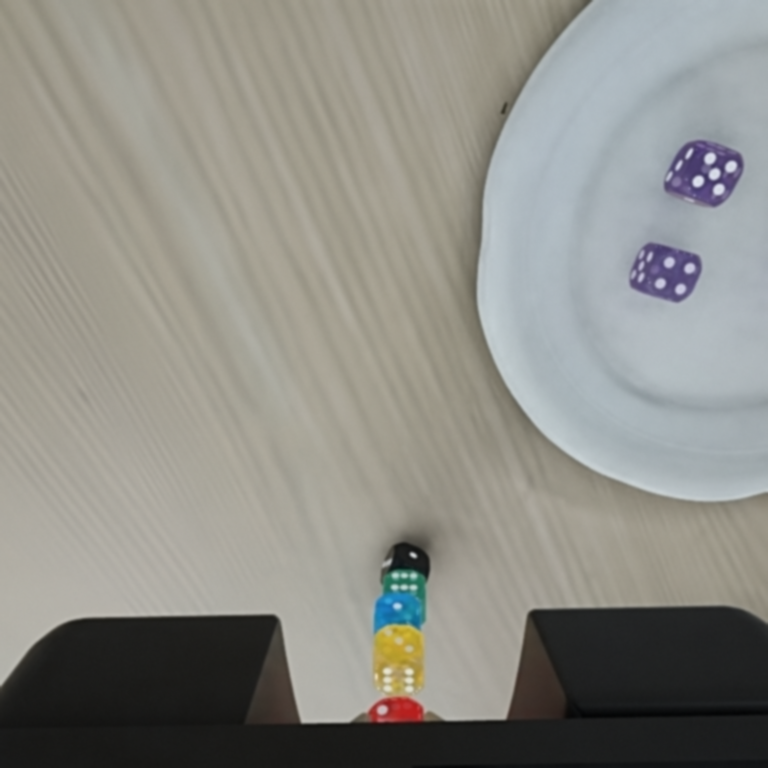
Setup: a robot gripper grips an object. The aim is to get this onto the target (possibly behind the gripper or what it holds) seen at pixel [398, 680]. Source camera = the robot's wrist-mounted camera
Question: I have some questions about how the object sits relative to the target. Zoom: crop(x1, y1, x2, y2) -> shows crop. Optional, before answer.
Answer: crop(320, 630, 440, 750)
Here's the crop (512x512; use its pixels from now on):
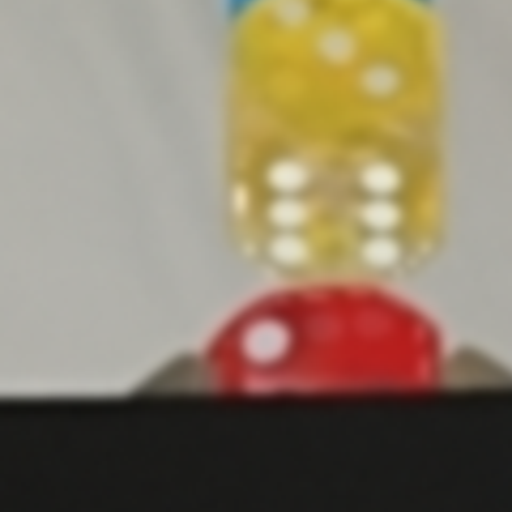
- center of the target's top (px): (334, 214)
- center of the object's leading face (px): (329, 361)
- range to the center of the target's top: 17.6 cm
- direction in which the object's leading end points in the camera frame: [0.00, -0.36, 0.93]
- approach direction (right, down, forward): [0.04, -0.32, 0.95]
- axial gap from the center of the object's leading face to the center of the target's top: 10.2 mm
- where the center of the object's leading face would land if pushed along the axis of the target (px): (332, 223)
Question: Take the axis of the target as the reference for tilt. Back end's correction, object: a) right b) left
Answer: b
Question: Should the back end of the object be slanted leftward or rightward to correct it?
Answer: It should be slanted leftward.
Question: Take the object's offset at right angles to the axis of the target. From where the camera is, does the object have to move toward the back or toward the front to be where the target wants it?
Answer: front
